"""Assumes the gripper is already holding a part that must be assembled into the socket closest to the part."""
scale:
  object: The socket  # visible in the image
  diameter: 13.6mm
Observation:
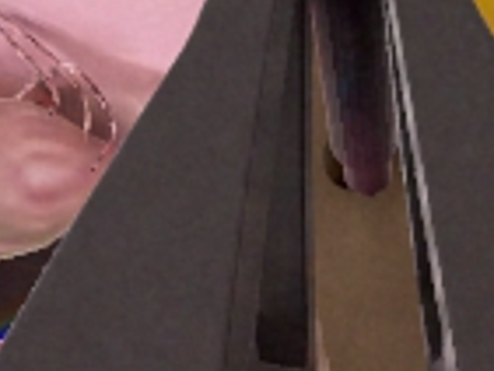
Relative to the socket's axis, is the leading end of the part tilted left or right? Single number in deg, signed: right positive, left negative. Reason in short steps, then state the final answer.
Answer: Leading end at (370, 194)
30 mm back along its center line: (360, 100)
If it were straight, that would be at (372, 136)
The difference has a component of 11.9 px left
At about 6.16 px/mm, that's 11.9 / 6.16 = 1.9 mm
Its back end leans asin(1.9 / 30) = 4° that way, so its leading end points right
Final answer: 4
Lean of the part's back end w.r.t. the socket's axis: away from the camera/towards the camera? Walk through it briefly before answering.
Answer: If it were straight, the part would be seen about 18° from end-on
It's seen about 32° from end-on
Its back end leans 32 - 18 = 14° away from the camera, so its leading end points towards the camera
Final answer: Away
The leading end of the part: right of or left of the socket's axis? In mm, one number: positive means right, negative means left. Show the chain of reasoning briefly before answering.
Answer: Leading end at (370, 194), socket at (356, 158)
Gap along the axis ≈ 0.2 mm
Pushed straight in, it lands at (370, 195)
Its miss has a component of 14.1 px right
Scale that way ≈ 5.12 px/mm
Offset = 14.1 / 5.12 = 2.8 mm
Final answer: 2.8
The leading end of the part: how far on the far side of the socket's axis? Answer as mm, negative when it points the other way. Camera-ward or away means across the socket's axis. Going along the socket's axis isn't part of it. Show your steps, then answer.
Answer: Leading end at (370, 194), socket at (356, 158)
Gap along the axis ≈ 0.2 mm
Pushed straight in, it lands at (370, 195)
Its miss has a component of 36.2 px towards the camera
Scale that way ≈ 4.79 px/mm
Offset = 36.2 / 4.79 = 7.6 mm
Final answer: -7.6
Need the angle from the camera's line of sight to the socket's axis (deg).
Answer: 21°
